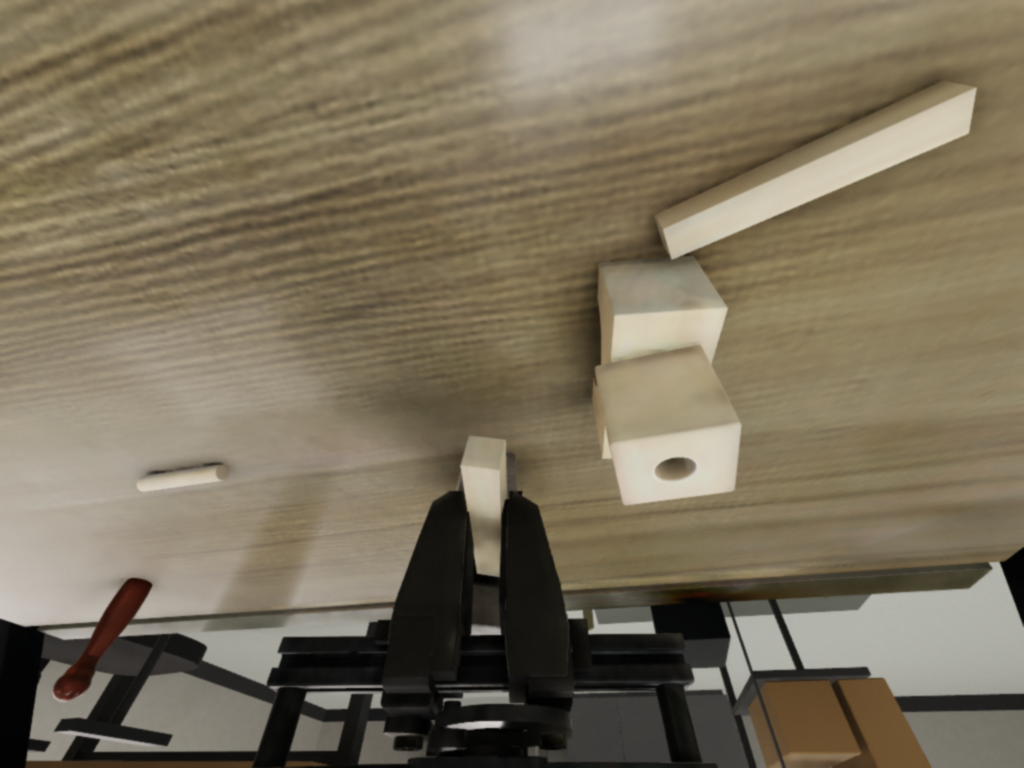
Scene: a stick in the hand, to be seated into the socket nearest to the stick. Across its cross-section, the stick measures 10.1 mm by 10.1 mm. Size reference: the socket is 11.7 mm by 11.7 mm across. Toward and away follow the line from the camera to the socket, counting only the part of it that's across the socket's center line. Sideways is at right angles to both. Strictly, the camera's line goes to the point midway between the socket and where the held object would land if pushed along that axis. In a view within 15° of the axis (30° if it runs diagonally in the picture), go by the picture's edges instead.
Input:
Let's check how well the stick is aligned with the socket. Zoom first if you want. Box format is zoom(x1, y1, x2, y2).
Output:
zoom(450, 500, 550, 600)
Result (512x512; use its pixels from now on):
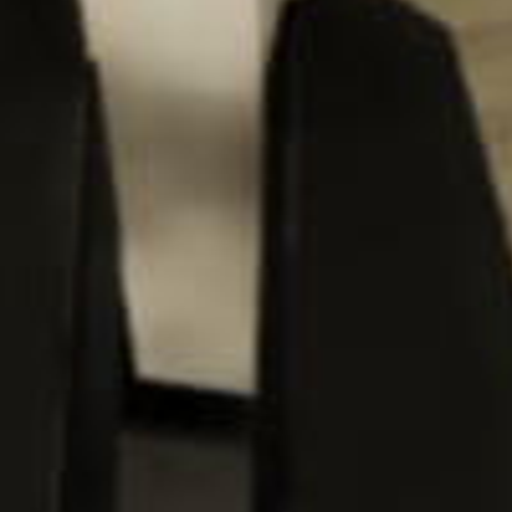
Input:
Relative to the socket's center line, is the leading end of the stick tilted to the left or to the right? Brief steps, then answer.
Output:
Leading end at (218, 318)
30 mm back along its center line: (202, 122)
If it were straight, that would be at (313, 116)
The difference has a component of 98.3 px to the left
At about 15.9 px/mm, that's 98.3 / 15.9 = 6.2 mm
Its rear end leans asin(6.2 / 30) = 12° that way, so its leading end points to the right
Answer: Right
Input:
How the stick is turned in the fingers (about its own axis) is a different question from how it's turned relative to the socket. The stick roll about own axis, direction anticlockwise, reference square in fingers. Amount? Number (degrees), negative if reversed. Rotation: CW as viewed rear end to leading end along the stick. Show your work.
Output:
Across its leading end, its midline runs from (150, 308) to (286, 329)
Square in the fingers, that would run from (149, 319) to (287, 318)
So it's rolled about 9° clockwise
Answer: -9
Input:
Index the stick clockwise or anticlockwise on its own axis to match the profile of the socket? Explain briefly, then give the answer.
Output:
Across its leading end, its midline runs from (150, 308) to (286, 329)
Matched to the socket, that would run from (149, 317) to (287, 320)
So it's rolled about 7° clockwise
Answer: Anticlockwise
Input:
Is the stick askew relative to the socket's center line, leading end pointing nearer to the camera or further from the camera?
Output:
Further
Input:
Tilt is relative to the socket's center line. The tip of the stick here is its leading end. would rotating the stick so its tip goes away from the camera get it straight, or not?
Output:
no
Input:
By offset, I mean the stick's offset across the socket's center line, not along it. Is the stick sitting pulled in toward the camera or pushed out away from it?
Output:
Pushed out away from the camera, 1.5 mm.
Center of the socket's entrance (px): (171, 343)
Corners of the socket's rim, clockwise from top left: (100, 256), (251, 275), (244, 434), (85, 415)
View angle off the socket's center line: 25 degrees
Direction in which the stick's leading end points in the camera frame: [0.00, 0.71, 0.70]
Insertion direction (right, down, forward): [-0.23, 0.71, 0.66]
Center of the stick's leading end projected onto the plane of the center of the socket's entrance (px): (207, 340)
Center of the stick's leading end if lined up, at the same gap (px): (181, 321)
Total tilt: 14 degrees
